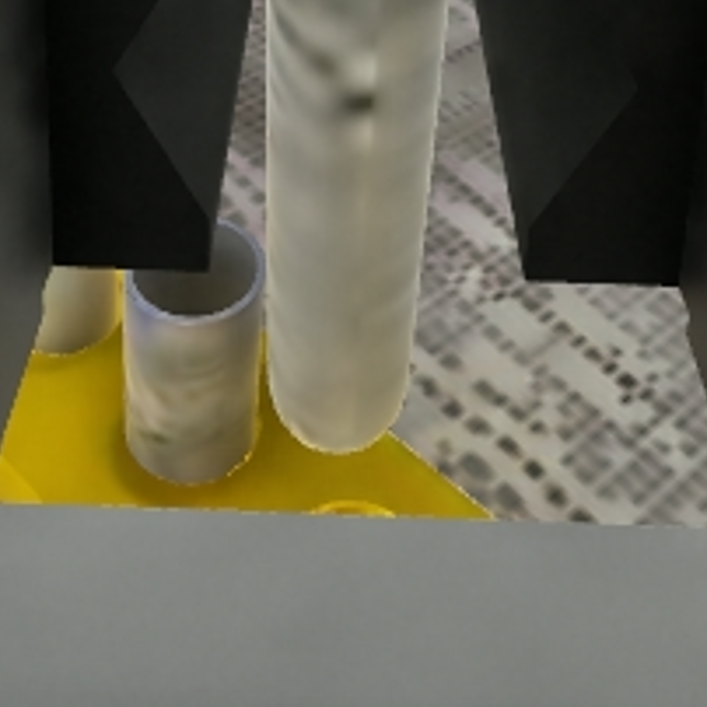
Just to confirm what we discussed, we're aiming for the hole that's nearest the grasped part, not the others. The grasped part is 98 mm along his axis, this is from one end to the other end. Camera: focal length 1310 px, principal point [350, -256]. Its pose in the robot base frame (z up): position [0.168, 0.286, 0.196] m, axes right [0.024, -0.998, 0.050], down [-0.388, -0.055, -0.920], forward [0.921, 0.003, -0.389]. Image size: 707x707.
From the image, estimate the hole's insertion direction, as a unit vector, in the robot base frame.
[0.00, 0.00, -1.00]
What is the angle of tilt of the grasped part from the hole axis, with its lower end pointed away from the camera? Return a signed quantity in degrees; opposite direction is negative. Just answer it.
8.0
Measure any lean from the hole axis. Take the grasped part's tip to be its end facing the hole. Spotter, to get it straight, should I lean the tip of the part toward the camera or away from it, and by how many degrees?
Toward the camera, 8.0°
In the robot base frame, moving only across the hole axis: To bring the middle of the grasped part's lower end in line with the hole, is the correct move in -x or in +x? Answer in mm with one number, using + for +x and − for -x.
-6.8
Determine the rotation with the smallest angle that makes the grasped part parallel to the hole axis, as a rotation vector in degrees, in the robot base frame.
[1, 8, 0]
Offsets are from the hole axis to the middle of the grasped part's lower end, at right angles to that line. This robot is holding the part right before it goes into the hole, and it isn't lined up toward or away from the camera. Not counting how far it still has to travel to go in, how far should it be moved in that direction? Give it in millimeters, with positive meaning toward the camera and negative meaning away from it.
+6.7 mm
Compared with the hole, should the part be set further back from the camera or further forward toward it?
Further forward
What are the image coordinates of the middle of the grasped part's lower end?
[336, 404]
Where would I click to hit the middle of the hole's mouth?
[352, 568]
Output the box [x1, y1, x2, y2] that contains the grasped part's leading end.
[279, 352, 394, 460]
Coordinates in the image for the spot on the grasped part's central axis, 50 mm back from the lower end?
[352, 88]
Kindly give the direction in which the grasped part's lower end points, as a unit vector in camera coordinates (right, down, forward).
[-0.04, 0.86, 0.51]
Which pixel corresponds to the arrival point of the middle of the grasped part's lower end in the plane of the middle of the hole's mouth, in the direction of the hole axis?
[330, 512]
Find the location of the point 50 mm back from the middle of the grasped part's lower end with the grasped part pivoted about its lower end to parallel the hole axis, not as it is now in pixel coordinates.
[359, 40]
